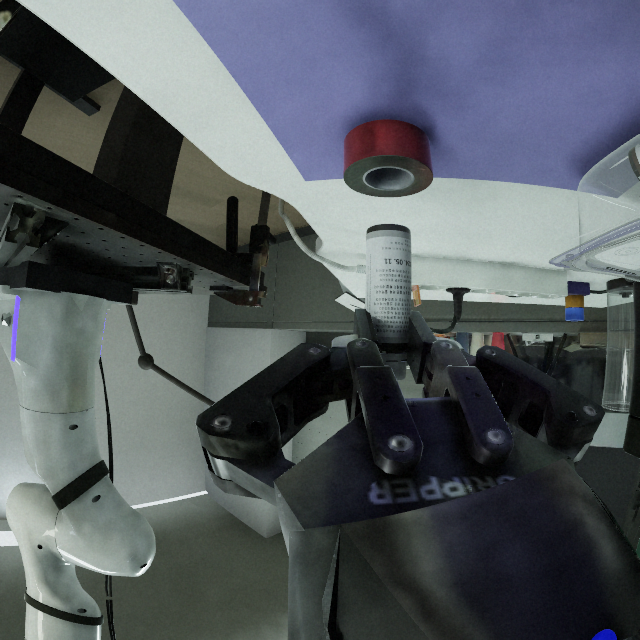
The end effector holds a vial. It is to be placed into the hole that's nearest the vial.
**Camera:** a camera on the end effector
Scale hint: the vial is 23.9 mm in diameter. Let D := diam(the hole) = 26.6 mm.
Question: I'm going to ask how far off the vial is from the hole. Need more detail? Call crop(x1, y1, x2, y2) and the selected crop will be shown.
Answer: crop(260, 130, 550, 420)
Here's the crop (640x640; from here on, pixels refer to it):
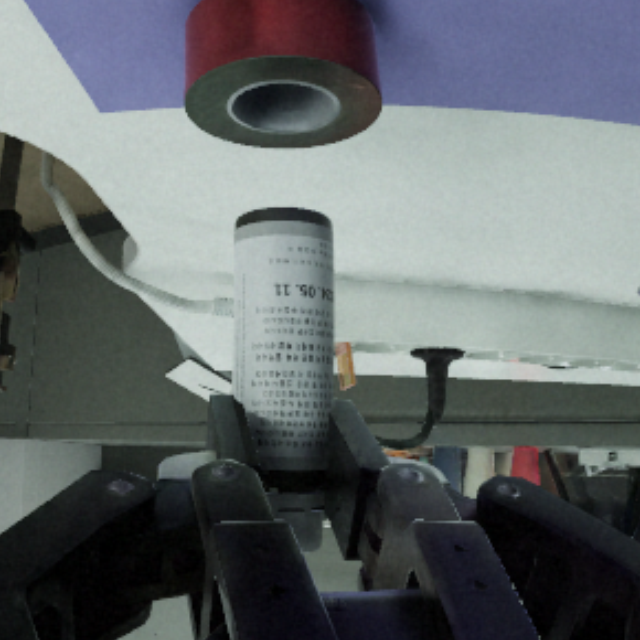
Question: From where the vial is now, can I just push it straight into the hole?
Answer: No. Tilt the vial's back end 4 degrees nearer to the camera, pivoting on its leading end. Shift the vial 0.005 m further from the camera. Then slide it straight in.
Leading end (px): (283, 218)
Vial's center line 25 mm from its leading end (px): (283, 321)
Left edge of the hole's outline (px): (232, 109)
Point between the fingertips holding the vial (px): (277, 436)
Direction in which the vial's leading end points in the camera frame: [0.03, -1.00, -0.01]
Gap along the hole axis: 0.033 m
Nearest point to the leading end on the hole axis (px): (285, 225)
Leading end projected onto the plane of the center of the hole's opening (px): (281, 100)
